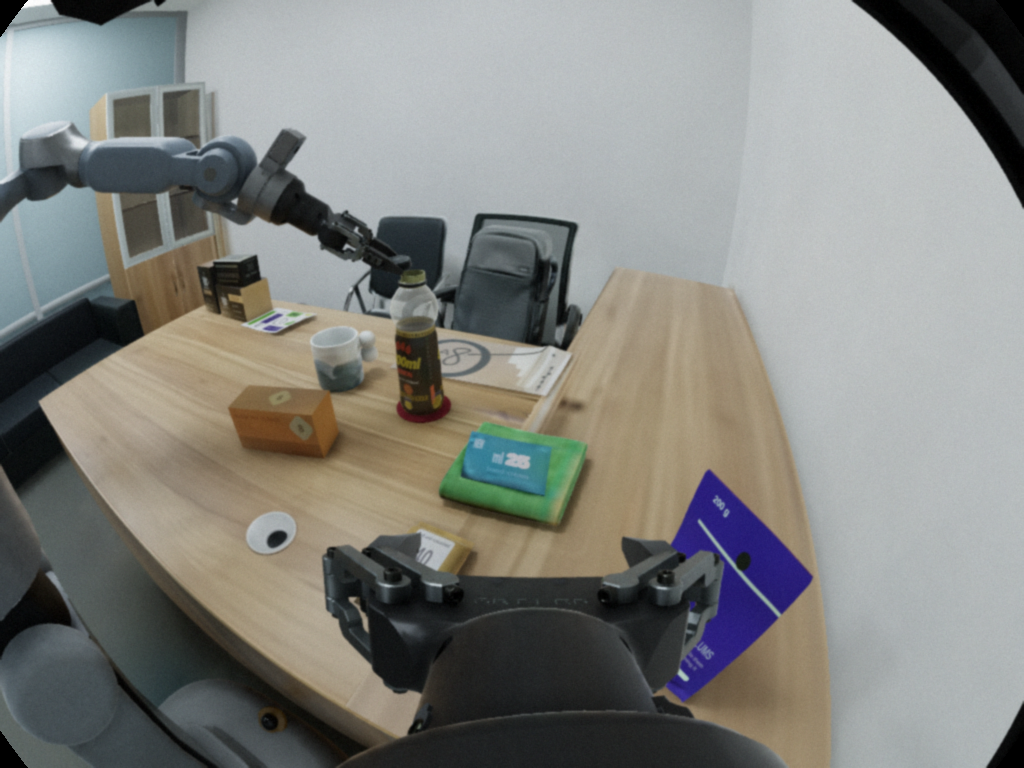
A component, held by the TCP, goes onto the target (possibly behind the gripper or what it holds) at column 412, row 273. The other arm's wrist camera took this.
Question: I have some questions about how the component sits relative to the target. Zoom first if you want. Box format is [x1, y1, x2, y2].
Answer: [350, 220, 450, 320]
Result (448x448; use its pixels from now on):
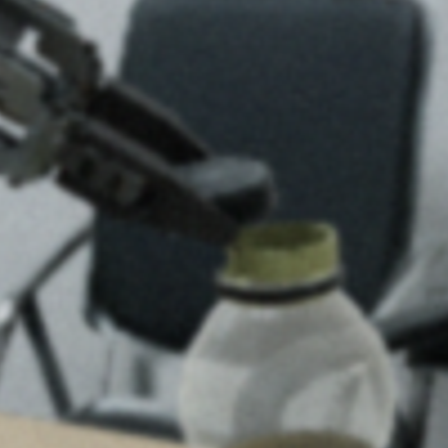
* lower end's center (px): x=212, y=214
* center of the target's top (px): x=281, y=237
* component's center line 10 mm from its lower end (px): x=209, y=184
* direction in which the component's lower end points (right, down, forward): [0.01, 0.82, 0.57]
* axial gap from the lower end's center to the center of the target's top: 8.9 mm
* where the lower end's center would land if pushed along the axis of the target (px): x=214, y=240
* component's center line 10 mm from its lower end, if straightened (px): x=211, y=184
